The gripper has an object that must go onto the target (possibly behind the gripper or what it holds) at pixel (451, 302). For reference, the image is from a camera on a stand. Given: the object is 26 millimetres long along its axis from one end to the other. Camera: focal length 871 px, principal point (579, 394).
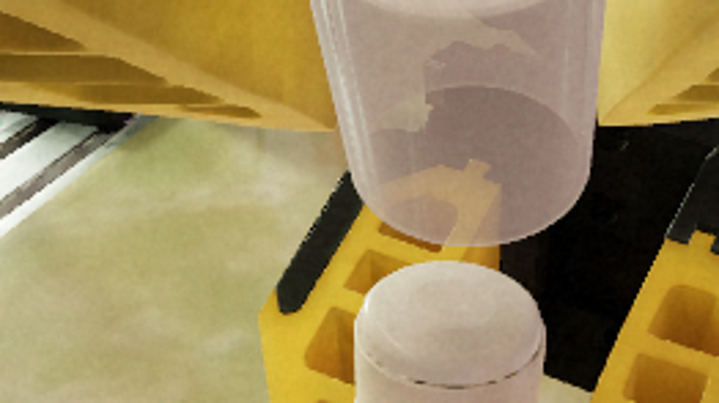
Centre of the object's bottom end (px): (471, 159)
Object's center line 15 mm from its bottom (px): (463, 35)
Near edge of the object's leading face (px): (473, 249)
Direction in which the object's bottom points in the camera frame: [-0.05, 0.53, 0.85]
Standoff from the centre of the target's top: 16 mm
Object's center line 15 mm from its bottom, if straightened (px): (476, 14)
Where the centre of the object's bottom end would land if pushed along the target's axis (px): (467, 282)

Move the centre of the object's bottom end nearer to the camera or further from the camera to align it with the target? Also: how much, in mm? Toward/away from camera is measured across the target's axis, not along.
Nearer, 4 mm

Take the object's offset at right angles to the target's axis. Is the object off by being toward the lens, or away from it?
Away from the lens, 4 mm.

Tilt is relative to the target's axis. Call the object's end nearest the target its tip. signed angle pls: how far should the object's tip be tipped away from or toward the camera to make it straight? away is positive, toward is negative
-16°

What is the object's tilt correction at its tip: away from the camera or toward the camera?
The tip needs 16° toward the camera.

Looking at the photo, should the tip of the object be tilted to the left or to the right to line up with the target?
To the left.
